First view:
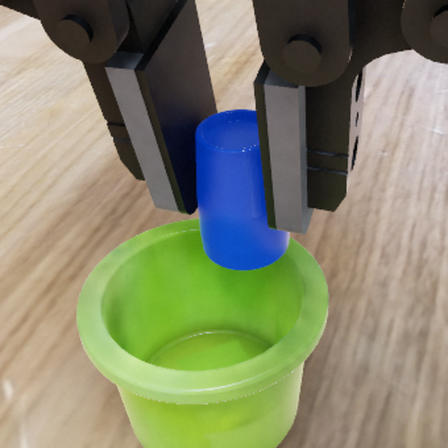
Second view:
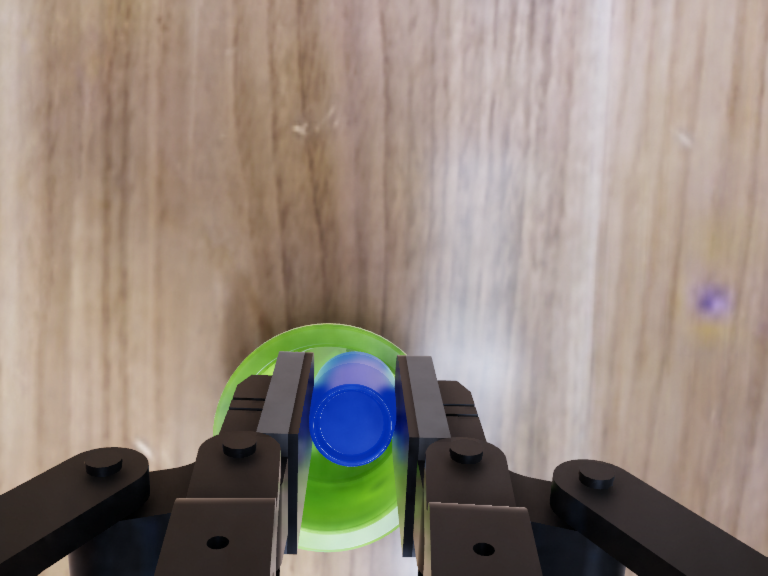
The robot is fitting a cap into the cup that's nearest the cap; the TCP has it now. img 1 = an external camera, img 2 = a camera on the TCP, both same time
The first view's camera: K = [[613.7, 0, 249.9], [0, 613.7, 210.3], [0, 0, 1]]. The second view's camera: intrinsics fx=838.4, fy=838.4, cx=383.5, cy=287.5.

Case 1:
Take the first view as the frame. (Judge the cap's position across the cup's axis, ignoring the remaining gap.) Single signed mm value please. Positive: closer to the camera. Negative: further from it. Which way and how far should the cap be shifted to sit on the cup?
8.5

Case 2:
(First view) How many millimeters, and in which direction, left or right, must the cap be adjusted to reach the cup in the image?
9.7 mm, left

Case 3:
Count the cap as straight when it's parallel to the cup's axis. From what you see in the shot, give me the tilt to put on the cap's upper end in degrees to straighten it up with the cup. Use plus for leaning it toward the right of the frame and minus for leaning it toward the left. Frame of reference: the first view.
2°

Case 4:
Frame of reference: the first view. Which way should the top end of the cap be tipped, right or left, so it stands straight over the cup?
It should be tipped right.

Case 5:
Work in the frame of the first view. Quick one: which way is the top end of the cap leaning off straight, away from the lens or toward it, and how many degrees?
Toward the lens, 3°
